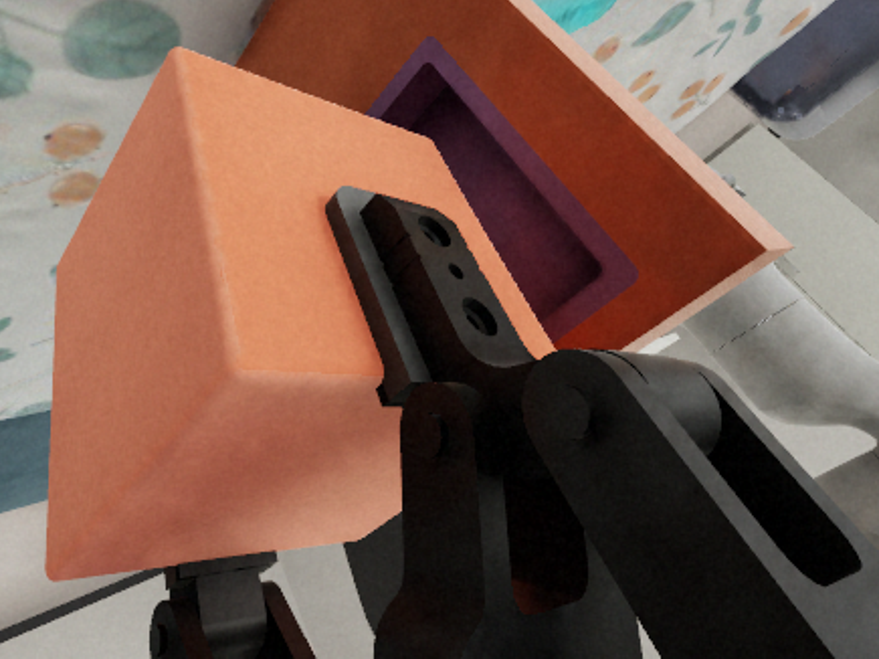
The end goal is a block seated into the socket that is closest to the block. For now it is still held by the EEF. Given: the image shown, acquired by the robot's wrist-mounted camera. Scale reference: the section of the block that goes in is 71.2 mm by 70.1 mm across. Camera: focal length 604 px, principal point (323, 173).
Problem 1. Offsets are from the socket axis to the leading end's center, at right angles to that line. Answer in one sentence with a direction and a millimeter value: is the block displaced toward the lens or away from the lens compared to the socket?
It is displaced 5.1 mm toward the lens.
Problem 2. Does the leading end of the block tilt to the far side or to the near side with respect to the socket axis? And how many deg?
7° to the near side
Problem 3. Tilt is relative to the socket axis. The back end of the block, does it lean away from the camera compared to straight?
Yes
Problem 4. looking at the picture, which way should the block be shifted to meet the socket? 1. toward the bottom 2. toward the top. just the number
2
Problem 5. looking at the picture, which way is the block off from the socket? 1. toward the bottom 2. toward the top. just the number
1
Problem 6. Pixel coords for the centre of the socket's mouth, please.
(413, 244)
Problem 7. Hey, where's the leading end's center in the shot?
(398, 331)
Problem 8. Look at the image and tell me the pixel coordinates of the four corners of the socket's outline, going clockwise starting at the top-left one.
(428, 58), (606, 271), (399, 431), (290, 227)
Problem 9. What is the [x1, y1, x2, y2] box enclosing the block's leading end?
[292, 137, 584, 541]
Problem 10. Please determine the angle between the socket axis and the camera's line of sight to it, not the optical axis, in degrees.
37
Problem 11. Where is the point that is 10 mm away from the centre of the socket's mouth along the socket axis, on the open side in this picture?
(391, 244)
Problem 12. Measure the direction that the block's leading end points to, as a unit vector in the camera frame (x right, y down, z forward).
[0.80, 0.23, 0.55]
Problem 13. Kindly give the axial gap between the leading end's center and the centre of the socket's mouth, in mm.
17.6
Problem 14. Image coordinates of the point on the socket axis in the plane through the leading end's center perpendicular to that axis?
(372, 245)
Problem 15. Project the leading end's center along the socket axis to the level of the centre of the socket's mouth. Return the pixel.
(439, 323)
